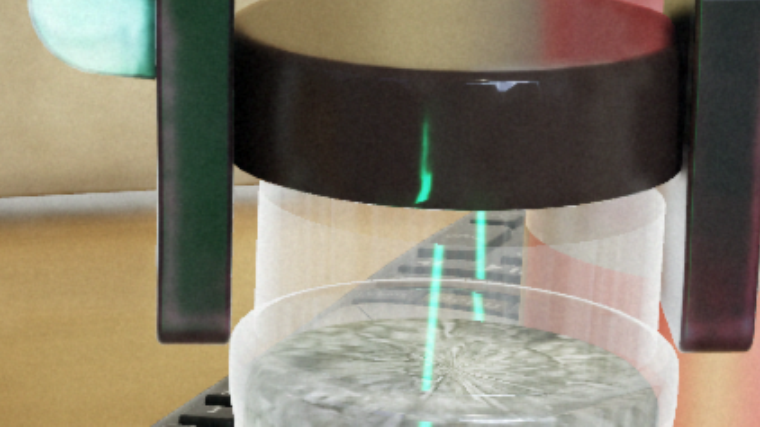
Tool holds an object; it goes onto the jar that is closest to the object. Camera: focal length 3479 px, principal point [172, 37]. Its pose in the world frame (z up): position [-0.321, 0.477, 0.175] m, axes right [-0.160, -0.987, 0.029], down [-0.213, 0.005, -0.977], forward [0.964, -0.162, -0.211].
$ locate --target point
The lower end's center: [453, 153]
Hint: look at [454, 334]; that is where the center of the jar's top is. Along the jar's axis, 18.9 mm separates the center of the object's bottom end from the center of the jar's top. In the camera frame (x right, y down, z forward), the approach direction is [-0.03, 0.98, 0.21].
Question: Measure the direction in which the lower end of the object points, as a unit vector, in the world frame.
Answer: [-0.01, -0.02, -1.00]
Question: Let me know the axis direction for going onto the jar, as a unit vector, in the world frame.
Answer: [0.00, 0.00, -1.00]
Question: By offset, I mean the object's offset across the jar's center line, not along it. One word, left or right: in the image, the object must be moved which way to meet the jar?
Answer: right
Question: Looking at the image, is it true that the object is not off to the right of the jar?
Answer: Yes
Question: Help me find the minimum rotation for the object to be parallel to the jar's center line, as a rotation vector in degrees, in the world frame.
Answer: [1, 0, 0]
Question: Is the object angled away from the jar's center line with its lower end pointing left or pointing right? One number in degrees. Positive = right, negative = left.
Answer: 1
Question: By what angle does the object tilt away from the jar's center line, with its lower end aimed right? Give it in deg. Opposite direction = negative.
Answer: 1
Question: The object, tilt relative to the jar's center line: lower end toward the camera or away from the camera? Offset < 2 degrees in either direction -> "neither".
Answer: neither
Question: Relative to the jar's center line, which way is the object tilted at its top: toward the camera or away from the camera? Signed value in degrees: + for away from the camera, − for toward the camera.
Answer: 0
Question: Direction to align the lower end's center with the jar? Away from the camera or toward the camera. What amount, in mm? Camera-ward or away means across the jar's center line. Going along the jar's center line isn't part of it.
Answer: 1.9 mm away
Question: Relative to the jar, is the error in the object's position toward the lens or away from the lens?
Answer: Toward the lens
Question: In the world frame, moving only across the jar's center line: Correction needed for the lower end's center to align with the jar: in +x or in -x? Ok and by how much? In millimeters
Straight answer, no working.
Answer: 1.6 mm +x
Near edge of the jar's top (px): [451, 403]
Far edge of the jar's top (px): [457, 273]
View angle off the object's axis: 76 degrees
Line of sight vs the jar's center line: 73 degrees
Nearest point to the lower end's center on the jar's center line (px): [463, 149]
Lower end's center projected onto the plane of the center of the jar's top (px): [444, 339]
